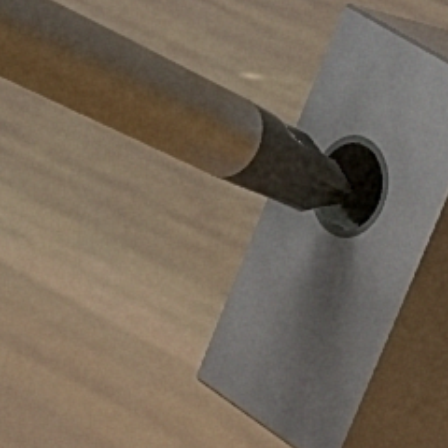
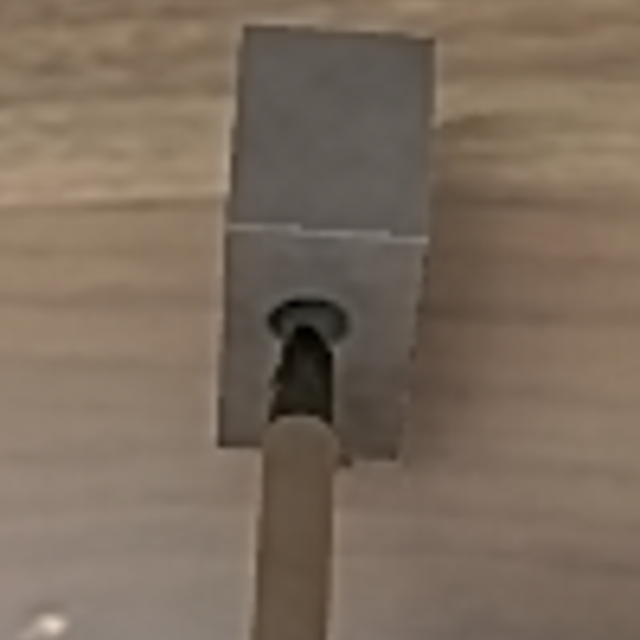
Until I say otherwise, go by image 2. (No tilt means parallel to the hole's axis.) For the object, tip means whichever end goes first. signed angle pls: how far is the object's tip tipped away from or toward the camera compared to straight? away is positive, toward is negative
+10°
